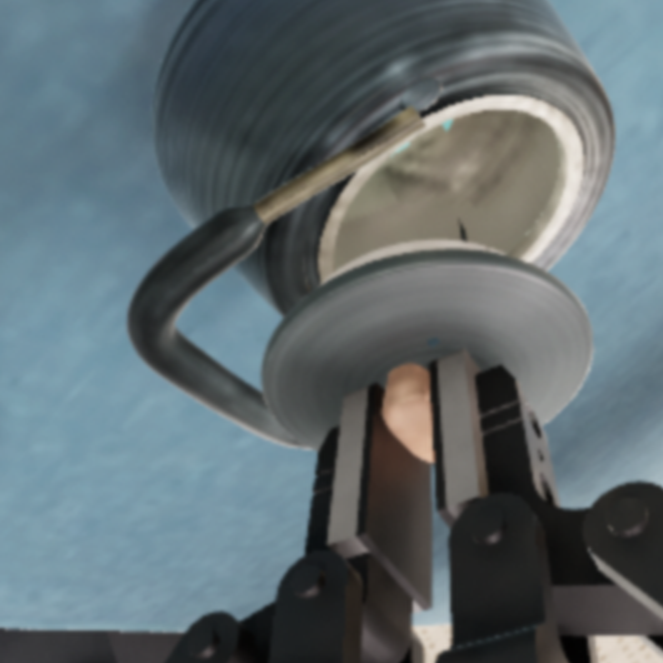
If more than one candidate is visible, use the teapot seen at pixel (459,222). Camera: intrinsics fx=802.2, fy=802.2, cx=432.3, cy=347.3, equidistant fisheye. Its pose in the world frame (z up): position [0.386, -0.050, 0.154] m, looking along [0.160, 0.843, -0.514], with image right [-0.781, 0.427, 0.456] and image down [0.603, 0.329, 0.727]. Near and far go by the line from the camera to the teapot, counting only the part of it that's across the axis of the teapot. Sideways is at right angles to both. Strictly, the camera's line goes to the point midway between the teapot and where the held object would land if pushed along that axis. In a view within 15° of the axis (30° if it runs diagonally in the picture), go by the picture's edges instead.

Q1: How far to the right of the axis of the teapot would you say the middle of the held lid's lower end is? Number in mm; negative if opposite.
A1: -17.8

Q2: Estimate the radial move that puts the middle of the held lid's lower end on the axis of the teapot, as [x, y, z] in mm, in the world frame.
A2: [-18.1, -1.2, 0.0]

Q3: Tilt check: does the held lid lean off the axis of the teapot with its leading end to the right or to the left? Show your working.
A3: Leading end at (422, 330)
10 mm back along its center line: (429, 371)
If it were straight, that would be at (446, 368)
The difference has a component of 15.1 px to the left
At about 5.39 px/mm, that's 15.1 / 5.39 = 2.8 mm
Its rear end leans asin(2.8 / 10) = 16° that way, so its leading end points to the right
Answer: right

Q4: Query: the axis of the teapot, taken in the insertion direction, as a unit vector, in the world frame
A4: [0.00, 0.00, -1.00]

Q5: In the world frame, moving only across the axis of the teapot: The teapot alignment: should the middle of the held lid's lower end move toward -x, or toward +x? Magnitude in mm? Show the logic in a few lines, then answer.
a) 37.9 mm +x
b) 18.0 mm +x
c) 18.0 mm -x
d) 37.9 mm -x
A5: Move to the right ≈ 17.8 mm, along [-0.99, 0.12, 0.00]
Move further from the camera ≈ -3.4 mm, along [0.12, 0.99, 0.00]
x: 17.8 × -0.99 + -3.4 × 0.12 = -18.0 mm
Answer: c

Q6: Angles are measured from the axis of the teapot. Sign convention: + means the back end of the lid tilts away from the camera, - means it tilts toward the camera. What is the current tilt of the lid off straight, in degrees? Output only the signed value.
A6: -11

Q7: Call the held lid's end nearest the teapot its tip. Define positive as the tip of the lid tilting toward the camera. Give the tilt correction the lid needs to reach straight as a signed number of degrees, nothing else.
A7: 11

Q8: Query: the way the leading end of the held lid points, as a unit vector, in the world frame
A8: [-0.26, 0.21, -0.94]

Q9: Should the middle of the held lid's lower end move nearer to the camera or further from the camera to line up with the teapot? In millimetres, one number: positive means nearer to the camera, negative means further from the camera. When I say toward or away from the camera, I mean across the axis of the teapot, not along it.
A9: 3.4

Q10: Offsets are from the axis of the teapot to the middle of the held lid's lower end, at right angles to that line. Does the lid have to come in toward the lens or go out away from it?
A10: in

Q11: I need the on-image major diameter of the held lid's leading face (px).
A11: 250 px

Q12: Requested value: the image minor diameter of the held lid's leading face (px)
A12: 161 px

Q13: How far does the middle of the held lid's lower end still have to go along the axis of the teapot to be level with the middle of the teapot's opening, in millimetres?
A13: 13.8 mm

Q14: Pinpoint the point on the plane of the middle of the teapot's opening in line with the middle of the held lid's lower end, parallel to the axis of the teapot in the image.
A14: (391, 281)
